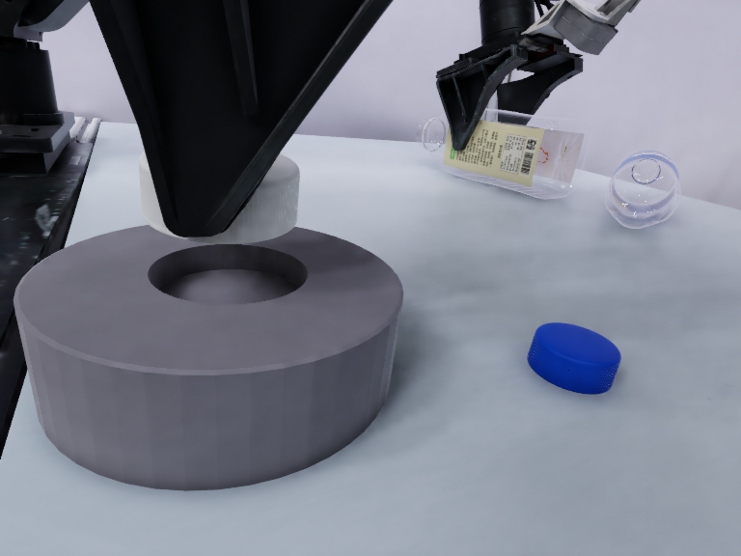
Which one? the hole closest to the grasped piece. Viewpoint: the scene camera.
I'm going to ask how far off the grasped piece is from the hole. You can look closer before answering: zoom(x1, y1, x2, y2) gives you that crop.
zoom(40, 60, 380, 400)
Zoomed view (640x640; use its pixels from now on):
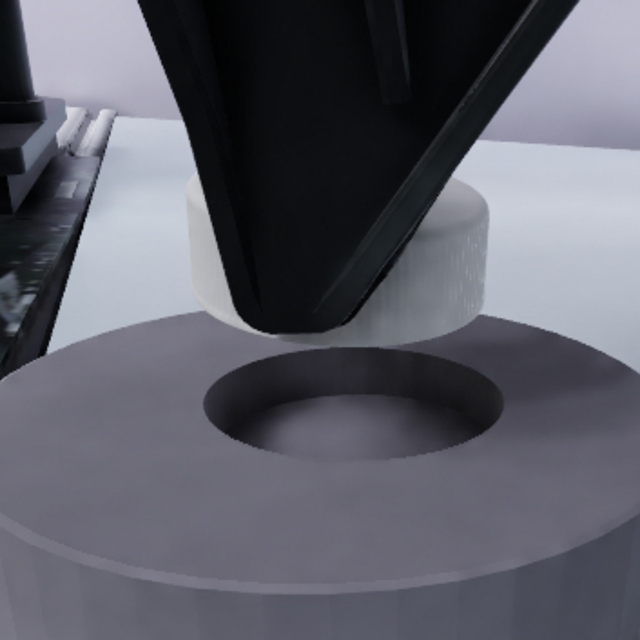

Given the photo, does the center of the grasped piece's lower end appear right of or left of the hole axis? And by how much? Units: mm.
Left, 2.2 mm

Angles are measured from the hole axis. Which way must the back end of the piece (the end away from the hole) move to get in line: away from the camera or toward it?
Away from the camera

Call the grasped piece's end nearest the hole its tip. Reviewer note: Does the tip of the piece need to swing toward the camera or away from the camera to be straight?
The tip needs to swing 5.6° toward the camera.

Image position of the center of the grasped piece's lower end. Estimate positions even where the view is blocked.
(345, 288)

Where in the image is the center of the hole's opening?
(361, 395)

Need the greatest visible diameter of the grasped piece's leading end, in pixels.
293 px

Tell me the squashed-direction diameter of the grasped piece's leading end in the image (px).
105 px

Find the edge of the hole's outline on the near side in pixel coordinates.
(362, 460)

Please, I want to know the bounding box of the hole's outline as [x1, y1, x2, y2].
[204, 347, 503, 460]

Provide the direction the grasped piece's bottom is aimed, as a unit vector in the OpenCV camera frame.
[-0.15, 0.87, 0.47]

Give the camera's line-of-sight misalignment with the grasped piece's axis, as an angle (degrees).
68.3°

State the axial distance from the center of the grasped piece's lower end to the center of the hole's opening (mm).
17.9 mm

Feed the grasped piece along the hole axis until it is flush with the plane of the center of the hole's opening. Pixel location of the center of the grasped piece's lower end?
(347, 394)
